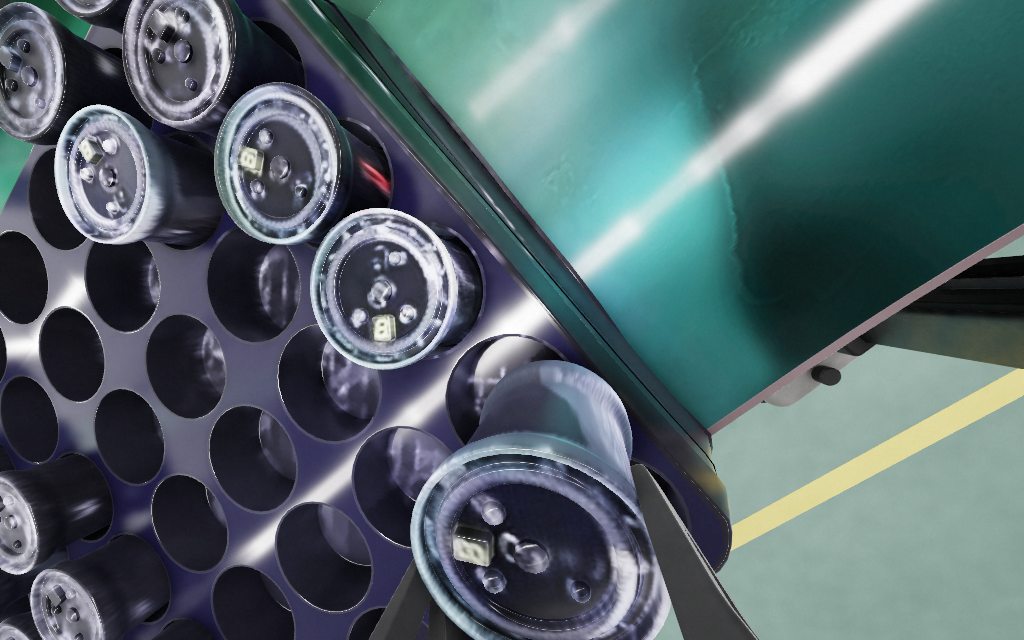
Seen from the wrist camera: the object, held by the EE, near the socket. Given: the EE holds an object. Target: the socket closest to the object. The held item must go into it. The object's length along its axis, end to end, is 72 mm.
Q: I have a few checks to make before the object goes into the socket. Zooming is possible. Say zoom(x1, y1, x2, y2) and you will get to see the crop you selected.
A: zoom(390, 290, 740, 640)
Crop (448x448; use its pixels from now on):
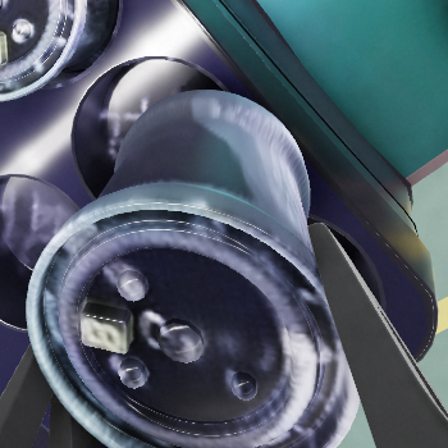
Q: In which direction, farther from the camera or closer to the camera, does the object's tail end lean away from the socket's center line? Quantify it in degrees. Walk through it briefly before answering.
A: If it were straight, the object would be seen about 24° from end-on
It's seen about 31° from end-on
Its tail end leans 31 - 24 = 7° farther from the camera, so its leading end points closer to the camera
Final answer: 7° farther
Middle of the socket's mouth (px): (155, 145)
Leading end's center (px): (209, 175)
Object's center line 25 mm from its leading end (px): (202, 215)
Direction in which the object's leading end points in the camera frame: [0.22, -0.19, 0.96]
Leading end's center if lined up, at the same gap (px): (151, 152)
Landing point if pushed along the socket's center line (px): (210, 167)
